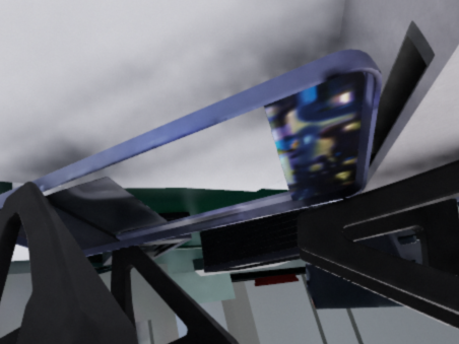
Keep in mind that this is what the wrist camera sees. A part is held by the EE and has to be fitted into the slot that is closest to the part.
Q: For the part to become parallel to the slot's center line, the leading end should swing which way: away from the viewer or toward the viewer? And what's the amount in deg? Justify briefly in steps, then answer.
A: If it were straight, the part would be seen about 76° from end-on
It's seen about 77° from end-on
Its tail end leans 77 - 76 = 1° away from the viewer, so its leading end points toward the viewer
=> Away, 1°
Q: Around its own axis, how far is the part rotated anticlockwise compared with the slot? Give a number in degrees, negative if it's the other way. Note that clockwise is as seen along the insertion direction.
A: 11
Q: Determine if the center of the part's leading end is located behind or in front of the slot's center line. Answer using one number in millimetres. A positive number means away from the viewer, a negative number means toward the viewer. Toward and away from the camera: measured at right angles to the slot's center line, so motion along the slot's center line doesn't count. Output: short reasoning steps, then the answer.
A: Leading end at x=368, y=137, slot at x=378, y=128
Gap along the axis ≈ 3.0 mm
Pushed straight in, it lands at x=380, y=133
Its miss has a component of 0.3 px toward the viewer
Scale that way ≈ 1.11 px/mm
Offset = 0.3 / 1.11 = 0.3 mm
=> -0.3
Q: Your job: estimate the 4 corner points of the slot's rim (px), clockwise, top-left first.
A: x=407, y=33, x=427, y=65, x=363, y=176, x=355, y=158
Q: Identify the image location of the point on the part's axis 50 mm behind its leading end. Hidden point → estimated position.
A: x=214, y=182
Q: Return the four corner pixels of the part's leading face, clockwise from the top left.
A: x=373, y=48, x=386, y=66, x=366, y=190, x=358, y=176
